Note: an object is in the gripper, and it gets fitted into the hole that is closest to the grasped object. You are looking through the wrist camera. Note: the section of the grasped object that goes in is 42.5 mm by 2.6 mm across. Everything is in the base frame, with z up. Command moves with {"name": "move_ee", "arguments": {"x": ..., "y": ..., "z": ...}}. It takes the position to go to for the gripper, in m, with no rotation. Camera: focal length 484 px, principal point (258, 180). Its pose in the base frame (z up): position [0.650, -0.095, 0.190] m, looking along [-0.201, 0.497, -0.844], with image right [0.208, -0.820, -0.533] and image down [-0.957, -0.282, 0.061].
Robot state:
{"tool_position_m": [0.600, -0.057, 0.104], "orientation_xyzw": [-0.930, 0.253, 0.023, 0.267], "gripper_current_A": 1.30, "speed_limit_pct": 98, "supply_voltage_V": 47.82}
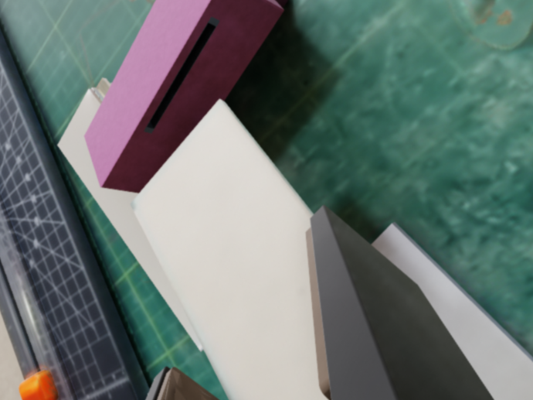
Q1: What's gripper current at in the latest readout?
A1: 1.30 A
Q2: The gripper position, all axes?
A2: [0.600, -0.057, 0.104]
